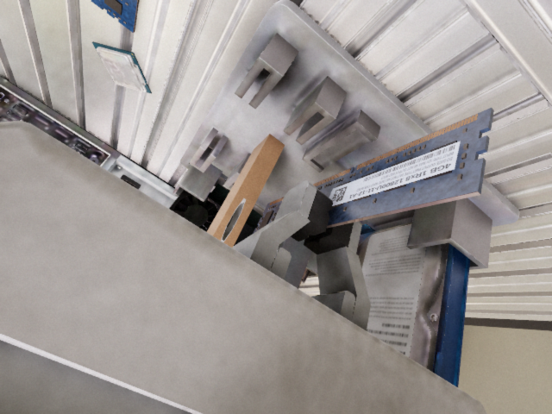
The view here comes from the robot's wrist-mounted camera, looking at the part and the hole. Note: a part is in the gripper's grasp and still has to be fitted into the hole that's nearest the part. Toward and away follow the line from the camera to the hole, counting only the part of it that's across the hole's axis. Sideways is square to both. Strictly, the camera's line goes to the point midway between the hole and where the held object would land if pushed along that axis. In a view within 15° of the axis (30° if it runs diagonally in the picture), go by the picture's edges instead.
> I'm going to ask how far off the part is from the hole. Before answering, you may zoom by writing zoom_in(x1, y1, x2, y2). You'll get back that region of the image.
zoom_in(210, 80, 410, 280)
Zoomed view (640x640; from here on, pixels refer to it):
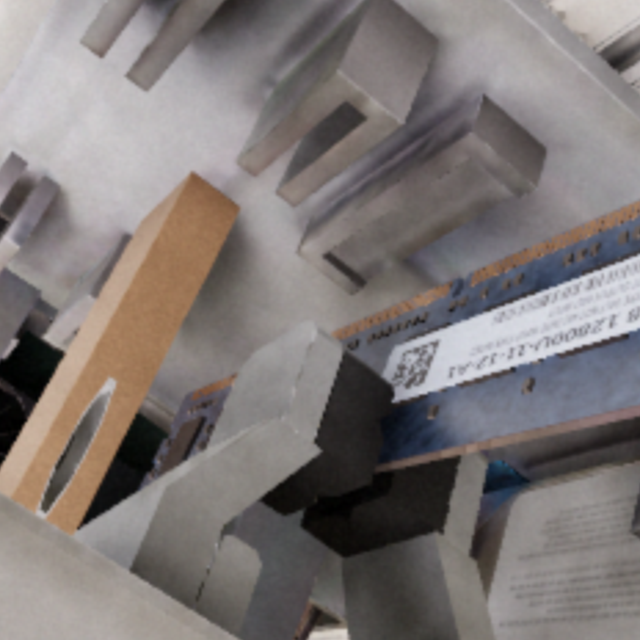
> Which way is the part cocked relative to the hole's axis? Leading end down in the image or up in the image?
up
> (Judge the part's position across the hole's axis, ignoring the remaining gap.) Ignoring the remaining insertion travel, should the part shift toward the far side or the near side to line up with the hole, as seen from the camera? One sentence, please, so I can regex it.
It should shift toward the near side.
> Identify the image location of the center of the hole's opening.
(77, 446)
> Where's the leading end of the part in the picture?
(157, 458)
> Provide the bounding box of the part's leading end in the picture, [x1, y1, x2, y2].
[120, 394, 191, 527]
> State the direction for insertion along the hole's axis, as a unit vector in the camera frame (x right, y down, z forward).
[-0.48, 0.26, 0.84]
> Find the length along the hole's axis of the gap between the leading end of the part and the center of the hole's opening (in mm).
15.0 mm
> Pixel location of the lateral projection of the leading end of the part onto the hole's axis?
(105, 429)
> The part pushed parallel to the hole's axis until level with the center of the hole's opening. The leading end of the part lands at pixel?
(126, 473)
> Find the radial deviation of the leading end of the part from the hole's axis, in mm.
11.9 mm
